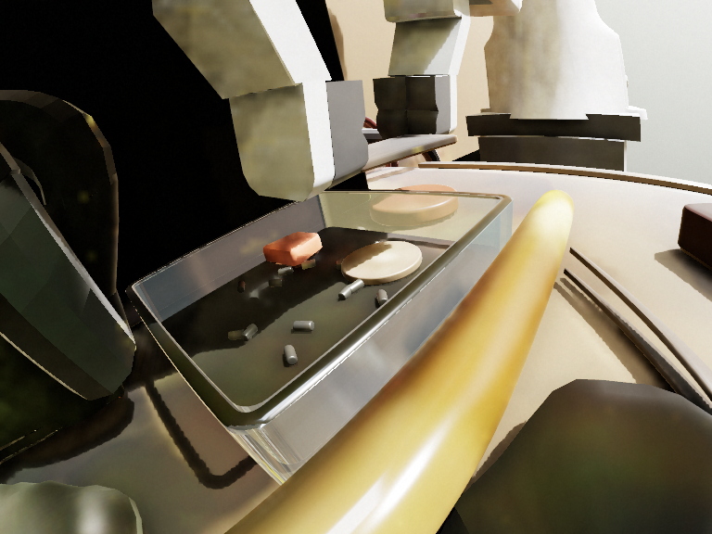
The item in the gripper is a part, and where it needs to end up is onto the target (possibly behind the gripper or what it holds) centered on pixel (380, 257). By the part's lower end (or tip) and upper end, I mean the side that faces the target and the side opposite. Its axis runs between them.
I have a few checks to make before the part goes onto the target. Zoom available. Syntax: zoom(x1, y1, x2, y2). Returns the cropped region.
zoom(260, 50, 540, 330)
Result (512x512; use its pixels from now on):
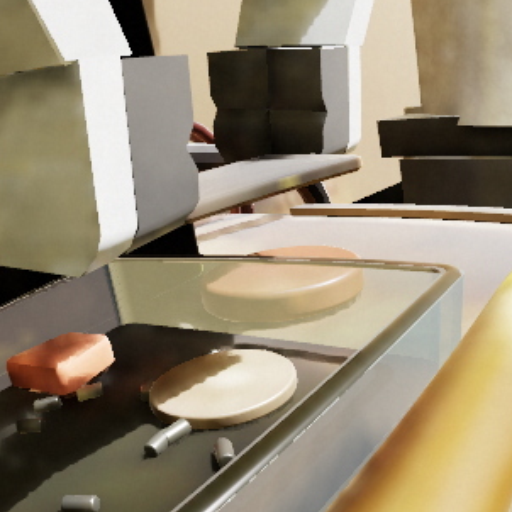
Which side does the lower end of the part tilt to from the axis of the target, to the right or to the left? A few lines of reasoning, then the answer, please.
Lower end at (239, 190)
10 mm back along its center line: (227, 109)
If it were straight, that would be at (223, 109)
The difference has a component of 3.5 px to the right
At about 8.58 px/mm, that's 3.5 / 8.58 = 0.4 mm
Its upper end leans asin(0.4 / 10) = 2° that way, so its lower end points to the left
=> Left
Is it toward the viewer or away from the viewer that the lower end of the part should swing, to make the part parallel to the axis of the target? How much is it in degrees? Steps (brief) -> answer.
If it were straight, the part would be seen about 82° from end-on
It's seen about 80° from end-on
Its upper end leans 82 - 80 = 2° toward the viewer, so its lower end points away from the viewer
=> Toward, 2°
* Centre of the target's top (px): (221, 379)
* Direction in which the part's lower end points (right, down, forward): [0.17, 0.87, 0.47]
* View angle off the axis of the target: 65°
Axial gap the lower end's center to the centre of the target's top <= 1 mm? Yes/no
No
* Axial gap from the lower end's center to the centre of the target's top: 24.1 mm
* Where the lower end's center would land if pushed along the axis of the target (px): (271, 371)
